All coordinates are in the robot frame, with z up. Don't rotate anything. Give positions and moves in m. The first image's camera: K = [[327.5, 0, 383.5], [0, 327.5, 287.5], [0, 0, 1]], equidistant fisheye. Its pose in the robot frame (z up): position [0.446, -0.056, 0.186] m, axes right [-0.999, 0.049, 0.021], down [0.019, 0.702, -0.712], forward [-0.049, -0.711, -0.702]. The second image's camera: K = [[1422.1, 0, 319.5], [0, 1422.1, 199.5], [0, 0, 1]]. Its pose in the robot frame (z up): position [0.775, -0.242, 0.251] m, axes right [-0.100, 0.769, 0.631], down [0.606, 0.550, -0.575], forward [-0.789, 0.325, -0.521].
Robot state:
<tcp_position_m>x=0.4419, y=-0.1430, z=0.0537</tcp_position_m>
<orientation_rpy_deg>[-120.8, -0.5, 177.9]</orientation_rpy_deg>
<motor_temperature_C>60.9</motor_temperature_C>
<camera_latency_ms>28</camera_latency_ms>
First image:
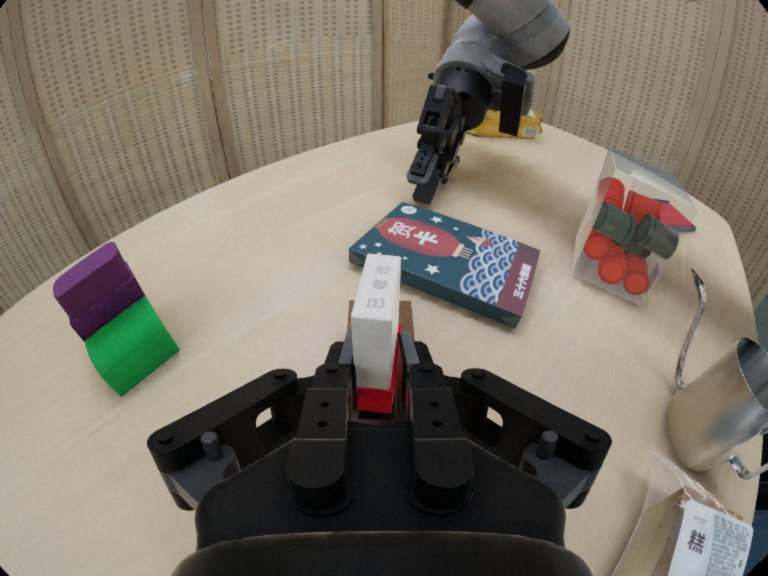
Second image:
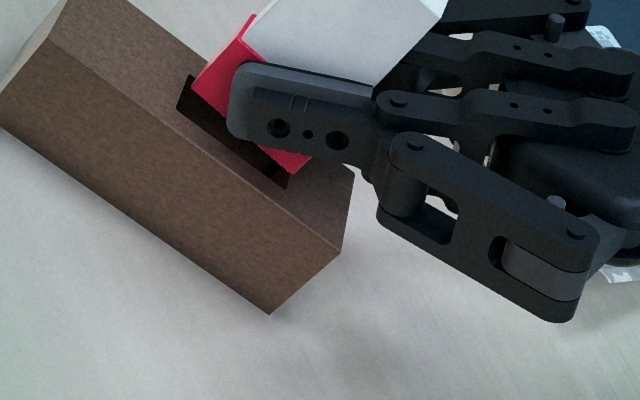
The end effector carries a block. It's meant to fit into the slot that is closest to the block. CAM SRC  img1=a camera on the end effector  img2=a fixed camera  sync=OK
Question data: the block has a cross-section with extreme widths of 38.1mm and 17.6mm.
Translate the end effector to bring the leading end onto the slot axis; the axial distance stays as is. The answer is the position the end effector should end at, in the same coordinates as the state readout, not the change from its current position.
x=0.4421, y=-0.1429, z=0.0537
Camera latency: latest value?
28 ms
